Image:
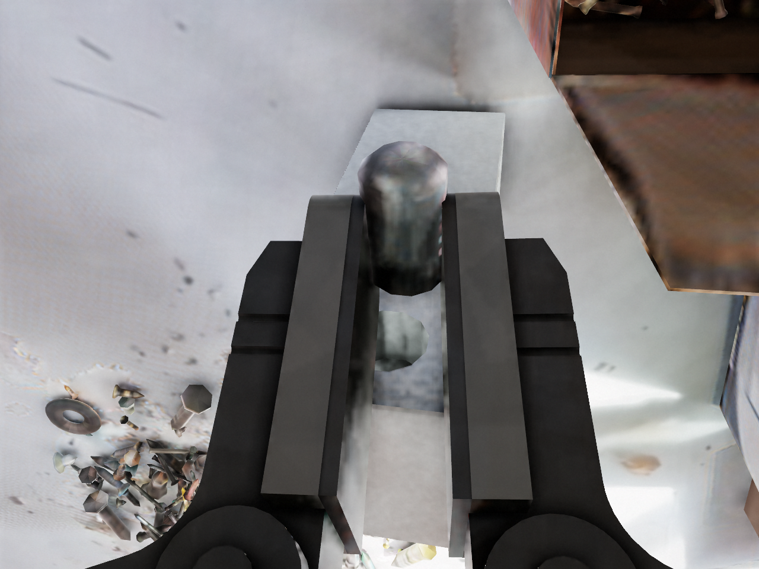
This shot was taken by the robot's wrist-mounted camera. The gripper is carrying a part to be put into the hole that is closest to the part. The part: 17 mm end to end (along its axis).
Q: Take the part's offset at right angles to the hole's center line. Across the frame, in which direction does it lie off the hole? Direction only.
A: right

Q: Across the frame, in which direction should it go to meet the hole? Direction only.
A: left

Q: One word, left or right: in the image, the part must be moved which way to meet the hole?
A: left

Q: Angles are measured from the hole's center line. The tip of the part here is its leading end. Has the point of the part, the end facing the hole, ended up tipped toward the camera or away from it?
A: Away from it
